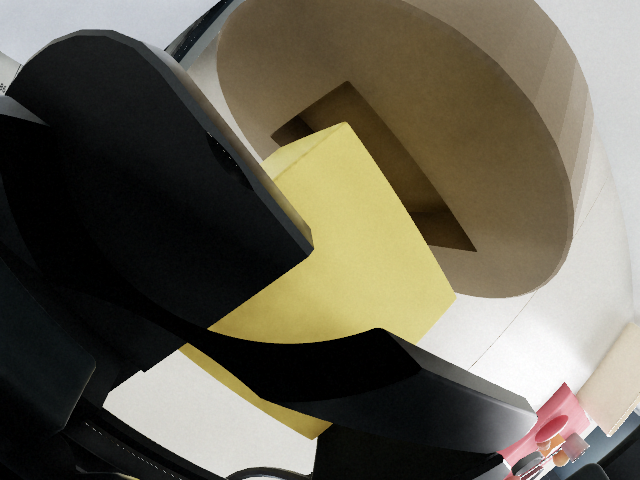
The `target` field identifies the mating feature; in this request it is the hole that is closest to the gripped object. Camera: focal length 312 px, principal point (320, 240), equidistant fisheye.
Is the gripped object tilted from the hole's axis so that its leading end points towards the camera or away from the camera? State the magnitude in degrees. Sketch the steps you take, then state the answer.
If it were straight, the gripped object would be seen about 69° from end-on
It's seen about 72° from end-on
Its back end leans 72 - 69 = 3° away from the camera, so its leading end points towards the camera
=> towards, 3 deg
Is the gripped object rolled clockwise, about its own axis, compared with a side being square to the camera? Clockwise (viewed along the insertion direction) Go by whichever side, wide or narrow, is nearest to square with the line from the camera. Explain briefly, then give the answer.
Across its leading end, its midline runs from (304, 136) to (403, 272)
Square to the camera, that would run from (297, 147) to (420, 277)
So it's rolled about 23° clockwise
=> yes
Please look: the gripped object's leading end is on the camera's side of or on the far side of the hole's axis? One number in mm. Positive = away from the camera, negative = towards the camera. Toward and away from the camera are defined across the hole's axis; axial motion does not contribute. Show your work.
Leading end at (359, 211), hole at (362, 183)
Gap along the axis ≈ 6.8 mm
Pushed straight in, it lands at (371, 196)
Its miss has a component of 4.2 px away from the camera
Scale that way ≈ 1.26 px/mm
Offset = 4.2 / 1.26 = 3.3 mm
=> 3.3
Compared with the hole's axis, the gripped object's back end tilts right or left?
left
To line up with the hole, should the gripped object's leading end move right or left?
left
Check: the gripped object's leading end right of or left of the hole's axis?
right
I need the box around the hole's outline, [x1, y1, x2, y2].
[269, 79, 477, 252]
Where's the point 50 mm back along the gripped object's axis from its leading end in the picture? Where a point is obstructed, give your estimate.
(246, 317)
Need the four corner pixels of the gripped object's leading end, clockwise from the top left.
(280, 146), (347, 119), (459, 297), (364, 255)
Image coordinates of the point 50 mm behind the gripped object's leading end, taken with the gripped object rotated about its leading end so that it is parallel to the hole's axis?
(264, 335)
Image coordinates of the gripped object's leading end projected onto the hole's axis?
(350, 199)
